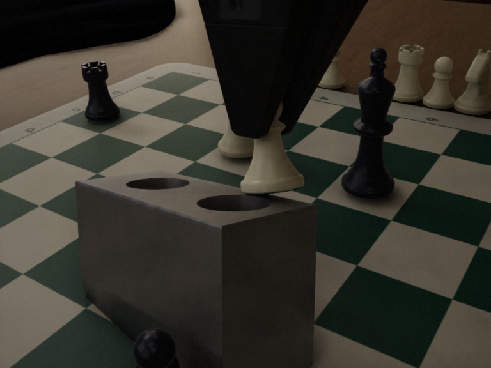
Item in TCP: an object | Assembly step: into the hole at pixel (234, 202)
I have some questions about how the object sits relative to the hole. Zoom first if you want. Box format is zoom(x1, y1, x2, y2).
zoom(170, 0, 410, 240)
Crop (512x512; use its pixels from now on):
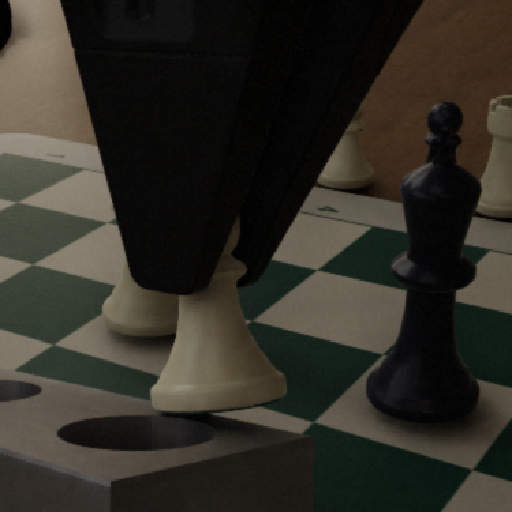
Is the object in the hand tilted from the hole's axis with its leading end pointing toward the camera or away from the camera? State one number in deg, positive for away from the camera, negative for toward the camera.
-4.2
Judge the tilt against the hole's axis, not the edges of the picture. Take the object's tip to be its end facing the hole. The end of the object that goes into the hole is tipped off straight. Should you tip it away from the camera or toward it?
away
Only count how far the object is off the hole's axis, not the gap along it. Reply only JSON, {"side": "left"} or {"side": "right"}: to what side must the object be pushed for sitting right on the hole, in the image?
{"side": "left"}
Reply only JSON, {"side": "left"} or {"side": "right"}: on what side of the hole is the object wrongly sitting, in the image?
{"side": "right"}
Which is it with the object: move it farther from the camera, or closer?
Move it closer to the camera, 11.8 mm.
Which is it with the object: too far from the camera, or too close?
Too far from the camera, 11.8 mm.
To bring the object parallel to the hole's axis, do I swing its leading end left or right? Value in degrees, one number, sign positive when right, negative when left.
-6.5
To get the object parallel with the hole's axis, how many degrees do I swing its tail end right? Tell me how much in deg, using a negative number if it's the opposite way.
6.5
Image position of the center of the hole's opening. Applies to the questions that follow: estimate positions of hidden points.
(136, 431)
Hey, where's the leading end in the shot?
(219, 404)
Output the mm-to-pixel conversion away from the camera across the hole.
1.6
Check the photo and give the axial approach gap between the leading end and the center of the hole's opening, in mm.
1.7 mm
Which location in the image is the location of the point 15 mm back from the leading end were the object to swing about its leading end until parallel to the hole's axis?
(220, 305)
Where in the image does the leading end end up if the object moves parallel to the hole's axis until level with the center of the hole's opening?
(219, 415)
